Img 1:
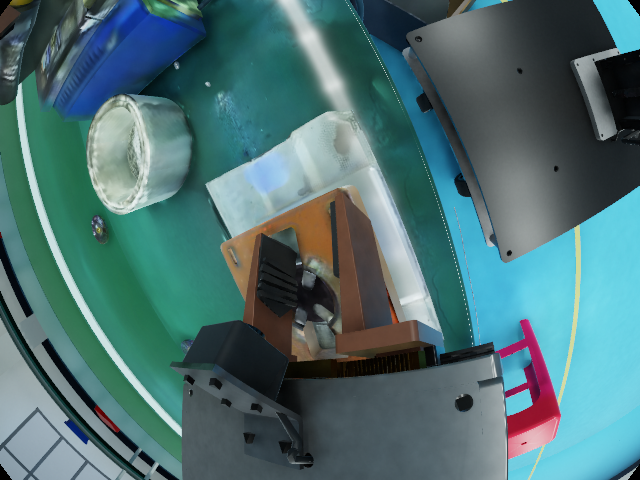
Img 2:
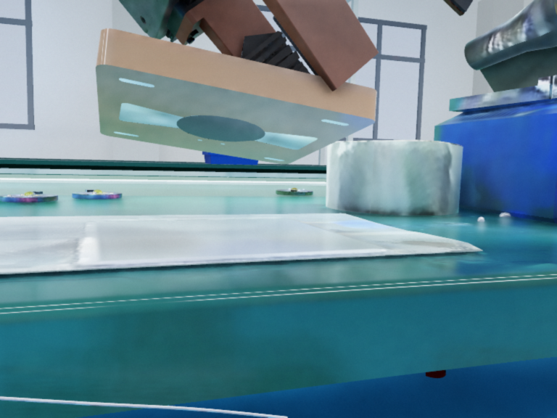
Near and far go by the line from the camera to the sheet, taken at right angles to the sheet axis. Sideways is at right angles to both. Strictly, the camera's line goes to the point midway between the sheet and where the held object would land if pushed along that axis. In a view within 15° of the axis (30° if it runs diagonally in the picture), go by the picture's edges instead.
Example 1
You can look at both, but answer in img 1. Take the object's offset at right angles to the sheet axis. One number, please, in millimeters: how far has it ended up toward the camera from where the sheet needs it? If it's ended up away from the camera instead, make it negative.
+6.5 mm

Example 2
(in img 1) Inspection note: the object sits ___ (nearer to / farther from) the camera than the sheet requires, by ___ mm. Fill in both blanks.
Nearer to, 6.5 mm

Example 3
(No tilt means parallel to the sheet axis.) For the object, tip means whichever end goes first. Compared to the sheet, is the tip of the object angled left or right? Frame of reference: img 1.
Right.

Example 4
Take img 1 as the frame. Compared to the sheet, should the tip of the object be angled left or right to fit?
Left.

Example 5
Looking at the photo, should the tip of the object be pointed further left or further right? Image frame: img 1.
It should be pointed further left.
